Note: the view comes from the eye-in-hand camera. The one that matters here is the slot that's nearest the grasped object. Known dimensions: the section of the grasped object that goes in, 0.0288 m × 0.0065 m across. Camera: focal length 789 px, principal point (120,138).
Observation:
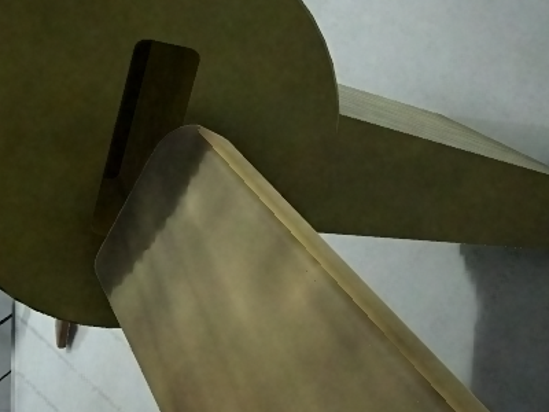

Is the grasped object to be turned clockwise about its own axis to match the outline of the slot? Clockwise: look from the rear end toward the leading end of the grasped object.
No
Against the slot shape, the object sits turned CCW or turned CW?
CW
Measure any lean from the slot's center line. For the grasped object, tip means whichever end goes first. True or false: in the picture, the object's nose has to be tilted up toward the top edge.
False
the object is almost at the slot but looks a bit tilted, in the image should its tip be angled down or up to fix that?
its tip should be angled down.
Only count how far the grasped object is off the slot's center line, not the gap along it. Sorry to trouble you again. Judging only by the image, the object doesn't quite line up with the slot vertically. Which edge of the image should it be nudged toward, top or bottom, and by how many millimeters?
Top, 6 mm
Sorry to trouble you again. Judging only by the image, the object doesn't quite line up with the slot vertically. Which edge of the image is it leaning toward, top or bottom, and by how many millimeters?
Bottom, 6 mm
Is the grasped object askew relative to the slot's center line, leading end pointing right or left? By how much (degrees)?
2° left
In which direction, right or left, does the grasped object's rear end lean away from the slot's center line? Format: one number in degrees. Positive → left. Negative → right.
-2
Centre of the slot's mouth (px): (144,144)
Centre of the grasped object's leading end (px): (149,189)
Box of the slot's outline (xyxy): [88, 36, 202, 242]
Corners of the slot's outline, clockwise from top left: (137,36), (202,50), (150,242), (88,233)
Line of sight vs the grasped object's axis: 29°
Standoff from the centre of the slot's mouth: 4 mm
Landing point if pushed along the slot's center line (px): (143,179)
